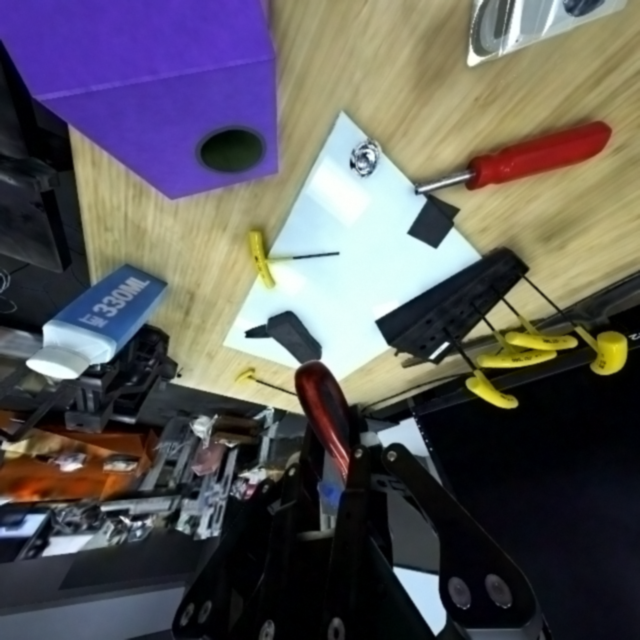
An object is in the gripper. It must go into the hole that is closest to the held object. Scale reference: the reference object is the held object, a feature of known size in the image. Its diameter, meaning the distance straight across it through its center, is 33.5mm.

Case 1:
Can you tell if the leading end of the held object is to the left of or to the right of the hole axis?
Left
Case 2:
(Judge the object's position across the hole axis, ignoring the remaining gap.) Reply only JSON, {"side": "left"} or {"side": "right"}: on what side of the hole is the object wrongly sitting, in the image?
{"side": "left"}
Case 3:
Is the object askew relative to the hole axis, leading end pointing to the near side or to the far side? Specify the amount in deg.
10° to the far side
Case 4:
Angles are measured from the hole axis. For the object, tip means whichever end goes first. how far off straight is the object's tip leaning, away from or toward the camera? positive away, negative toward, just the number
+10°
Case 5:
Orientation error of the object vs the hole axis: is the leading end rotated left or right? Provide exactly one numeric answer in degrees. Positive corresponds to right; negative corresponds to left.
-5
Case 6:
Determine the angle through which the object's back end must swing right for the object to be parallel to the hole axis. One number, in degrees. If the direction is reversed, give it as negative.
-5
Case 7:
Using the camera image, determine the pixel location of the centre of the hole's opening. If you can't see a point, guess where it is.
[233, 153]
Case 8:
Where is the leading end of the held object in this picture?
[305, 363]
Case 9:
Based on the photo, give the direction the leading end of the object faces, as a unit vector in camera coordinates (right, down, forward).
[-0.42, -0.91, -0.08]
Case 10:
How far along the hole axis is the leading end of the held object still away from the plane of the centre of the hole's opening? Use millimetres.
142.2 mm
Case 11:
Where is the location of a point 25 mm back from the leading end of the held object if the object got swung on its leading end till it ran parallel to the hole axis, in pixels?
[315, 390]
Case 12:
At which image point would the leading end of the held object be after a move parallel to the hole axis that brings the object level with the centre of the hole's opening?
[228, 154]
